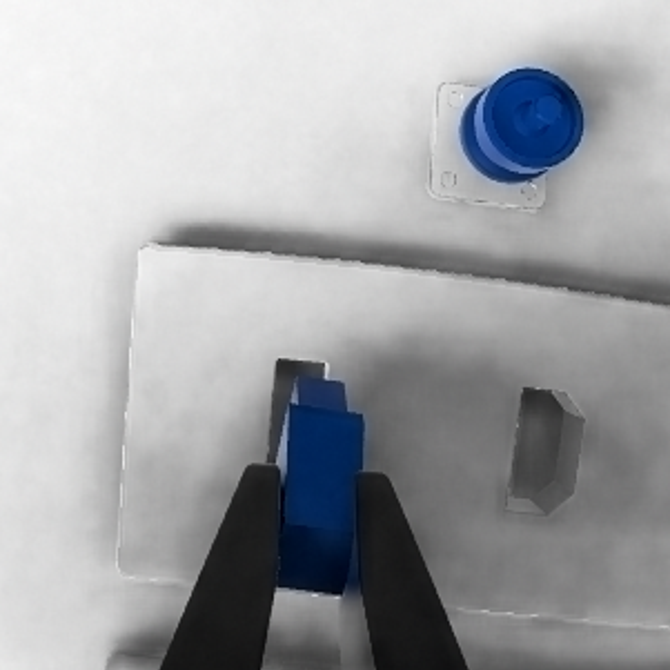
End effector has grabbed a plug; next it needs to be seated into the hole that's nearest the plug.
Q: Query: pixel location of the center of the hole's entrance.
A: (296, 427)
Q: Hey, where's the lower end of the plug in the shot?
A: (307, 435)
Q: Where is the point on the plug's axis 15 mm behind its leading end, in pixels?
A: (311, 502)
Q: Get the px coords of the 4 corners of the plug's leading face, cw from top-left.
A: (296, 374), (344, 382), (317, 491), (273, 485)
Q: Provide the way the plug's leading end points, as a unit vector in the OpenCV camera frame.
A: [0.02, -0.64, 0.77]
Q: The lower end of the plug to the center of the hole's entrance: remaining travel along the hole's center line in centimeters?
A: Can't tell exactly when looking along the axis: about 0.00 to 1.40 cm. A look from the side would settle it.
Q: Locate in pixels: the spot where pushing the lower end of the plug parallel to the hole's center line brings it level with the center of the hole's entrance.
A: (306, 427)
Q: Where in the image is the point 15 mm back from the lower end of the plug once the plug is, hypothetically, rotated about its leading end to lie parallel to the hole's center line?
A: (310, 453)
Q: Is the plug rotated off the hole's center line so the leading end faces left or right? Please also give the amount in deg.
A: 0.9° left
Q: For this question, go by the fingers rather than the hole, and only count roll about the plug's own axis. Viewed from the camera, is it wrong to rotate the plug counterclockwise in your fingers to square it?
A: No
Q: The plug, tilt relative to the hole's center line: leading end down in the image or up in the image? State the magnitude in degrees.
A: 24.9° up
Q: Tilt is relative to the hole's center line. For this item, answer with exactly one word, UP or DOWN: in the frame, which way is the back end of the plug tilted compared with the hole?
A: DOWN
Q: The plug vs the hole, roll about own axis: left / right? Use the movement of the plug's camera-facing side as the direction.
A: right
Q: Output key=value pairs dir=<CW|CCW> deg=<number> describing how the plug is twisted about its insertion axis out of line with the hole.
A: dir=CW deg=4.3
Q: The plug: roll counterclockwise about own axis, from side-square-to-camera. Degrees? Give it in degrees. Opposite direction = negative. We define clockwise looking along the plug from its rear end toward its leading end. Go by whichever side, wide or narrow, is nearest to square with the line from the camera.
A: -13.4
